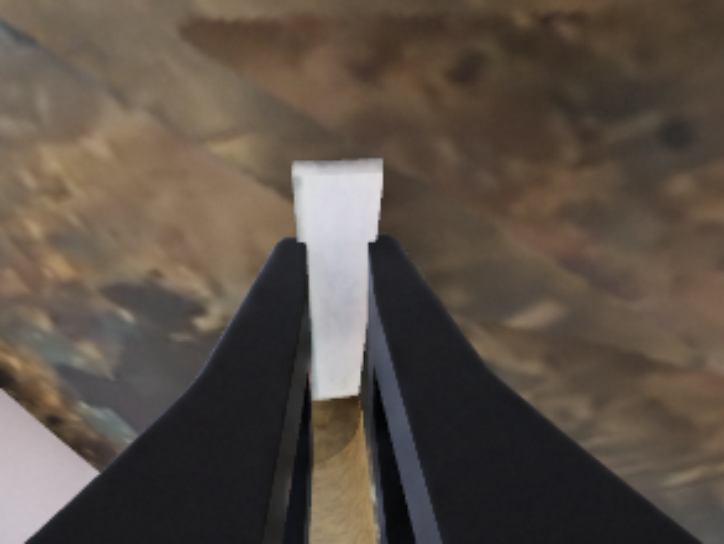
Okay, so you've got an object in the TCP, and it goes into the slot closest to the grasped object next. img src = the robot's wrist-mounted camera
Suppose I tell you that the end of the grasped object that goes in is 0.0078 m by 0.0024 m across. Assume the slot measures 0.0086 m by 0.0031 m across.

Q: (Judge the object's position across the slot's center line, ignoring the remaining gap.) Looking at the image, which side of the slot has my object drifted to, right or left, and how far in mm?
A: Right, 5.5 mm

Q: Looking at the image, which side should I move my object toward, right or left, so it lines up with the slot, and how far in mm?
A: Left, 5.5 mm

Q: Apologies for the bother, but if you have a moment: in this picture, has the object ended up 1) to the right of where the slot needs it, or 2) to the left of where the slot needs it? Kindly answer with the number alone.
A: 1

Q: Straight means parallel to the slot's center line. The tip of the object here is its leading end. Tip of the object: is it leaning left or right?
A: Left.

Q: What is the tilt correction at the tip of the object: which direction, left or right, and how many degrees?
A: Right, 4.9°

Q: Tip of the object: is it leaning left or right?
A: Left.

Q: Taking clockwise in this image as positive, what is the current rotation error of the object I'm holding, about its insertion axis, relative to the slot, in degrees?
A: -11.3°

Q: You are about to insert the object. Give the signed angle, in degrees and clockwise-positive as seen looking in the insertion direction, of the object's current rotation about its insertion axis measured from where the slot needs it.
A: -11.3°

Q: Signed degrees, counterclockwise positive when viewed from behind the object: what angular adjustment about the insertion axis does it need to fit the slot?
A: -11.3
